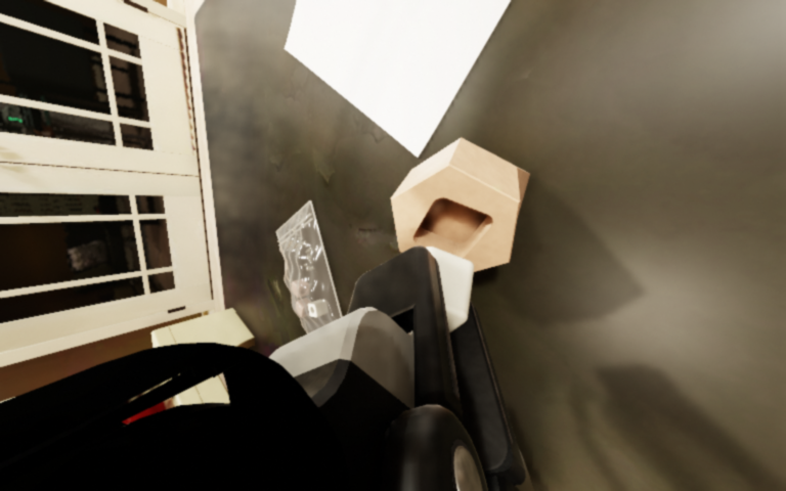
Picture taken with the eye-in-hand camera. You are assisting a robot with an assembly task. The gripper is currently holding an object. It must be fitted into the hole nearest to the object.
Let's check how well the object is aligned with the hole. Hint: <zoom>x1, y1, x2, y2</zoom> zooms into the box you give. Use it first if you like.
<zoom>370, 140, 520, 290</zoom>
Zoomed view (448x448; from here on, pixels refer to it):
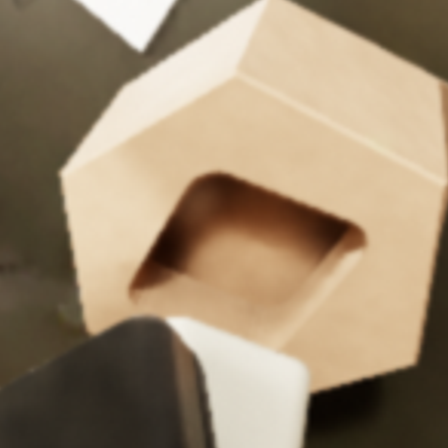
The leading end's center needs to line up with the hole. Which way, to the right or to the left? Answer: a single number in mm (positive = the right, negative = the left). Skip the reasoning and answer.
0.2
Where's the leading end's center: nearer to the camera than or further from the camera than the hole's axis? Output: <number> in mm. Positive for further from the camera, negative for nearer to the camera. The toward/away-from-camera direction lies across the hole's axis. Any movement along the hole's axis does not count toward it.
0.0
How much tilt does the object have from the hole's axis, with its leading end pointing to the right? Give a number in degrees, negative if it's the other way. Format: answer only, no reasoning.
-1
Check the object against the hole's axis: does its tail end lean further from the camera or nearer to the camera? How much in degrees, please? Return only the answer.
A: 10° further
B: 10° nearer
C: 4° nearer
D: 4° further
D
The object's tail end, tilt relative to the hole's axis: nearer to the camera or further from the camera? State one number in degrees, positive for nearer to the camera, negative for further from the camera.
-4
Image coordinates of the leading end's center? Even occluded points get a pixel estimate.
(201, 386)
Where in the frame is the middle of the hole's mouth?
(237, 270)
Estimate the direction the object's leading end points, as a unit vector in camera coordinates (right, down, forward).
[0.32, -0.66, 0.68]
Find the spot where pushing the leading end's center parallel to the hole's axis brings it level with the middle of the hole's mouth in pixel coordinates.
(236, 270)
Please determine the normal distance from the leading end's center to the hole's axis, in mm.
0.2 mm
